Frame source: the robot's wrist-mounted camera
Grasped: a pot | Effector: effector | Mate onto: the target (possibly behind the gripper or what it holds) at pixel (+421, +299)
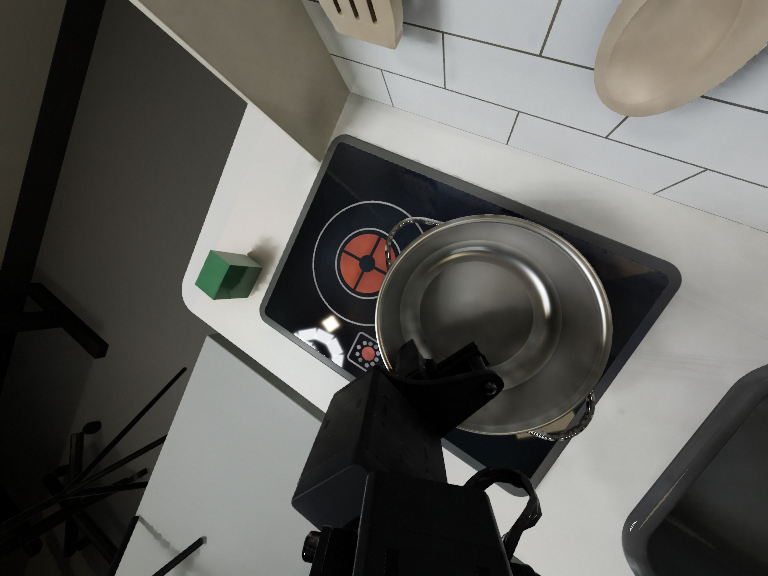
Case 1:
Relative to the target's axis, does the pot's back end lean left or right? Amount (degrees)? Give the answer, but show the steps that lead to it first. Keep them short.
Leading end at [472, 314]
50 mm back along its center line: [478, 323]
If it were straight, that would be at [478, 325]
The difference has a component of 0.2 px left
At about 1.9 px/mm, that's 0.2 / 1.9 = 0.1 mm
Its back end leans asin(0.1 / 50) = 0° that way
Final answer: 0°
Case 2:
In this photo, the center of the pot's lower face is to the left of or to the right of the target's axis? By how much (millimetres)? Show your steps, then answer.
Leading end at [472, 314], target at [421, 299]
Gap along the axis ≈ 2.0 mm
Pushed straight on, it lands at [472, 314]
Its miss has a component of 50.7 px right
Scale that way ≈ 1.31 px/mm
Offset = 50.7 / 1.31 = 38.7 mm
Final answer: right, 38.7 mm
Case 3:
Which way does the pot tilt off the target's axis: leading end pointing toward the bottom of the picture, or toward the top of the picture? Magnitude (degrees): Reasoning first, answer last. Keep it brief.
Leading end at [472, 314]
50 mm back along its center line: [478, 323]
If it were straight, that would be at [478, 325]
The difference has a component of 1.1 px toward the top of the picture
At about 1.77 px/mm, that's 1.1 / 1.77 = 0.6 mm
Its back end leans asin(0.6 / 50) = 1° that way, so its leading end points toward the bottom of the picture
Final answer: down, 1°
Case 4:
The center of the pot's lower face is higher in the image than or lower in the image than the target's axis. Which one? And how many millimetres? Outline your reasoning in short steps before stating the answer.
Leading end at [472, 314], target at [421, 299]
Gap along the axis ≈ 2.0 mm
Pushed straight on, it lands at [472, 314]
Its miss has a component of 13.6 px toward the bottom of the picture
Scale that way ≈ 1.27 px/mm
Offset = 13.6 / 1.27 = 10.7 mm
Final answer: lower, 10.7 mm
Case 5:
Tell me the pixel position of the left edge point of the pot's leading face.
[410, 312]
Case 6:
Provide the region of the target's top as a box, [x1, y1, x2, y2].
[262, 139, 674, 492]
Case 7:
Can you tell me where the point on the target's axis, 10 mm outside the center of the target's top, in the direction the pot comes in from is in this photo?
[420, 300]
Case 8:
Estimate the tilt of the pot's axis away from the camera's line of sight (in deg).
7°
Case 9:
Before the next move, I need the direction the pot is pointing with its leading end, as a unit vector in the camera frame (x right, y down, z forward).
[0.28, 0.00, 0.96]
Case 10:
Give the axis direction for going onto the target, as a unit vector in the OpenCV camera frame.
[0.28, -0.02, 0.96]
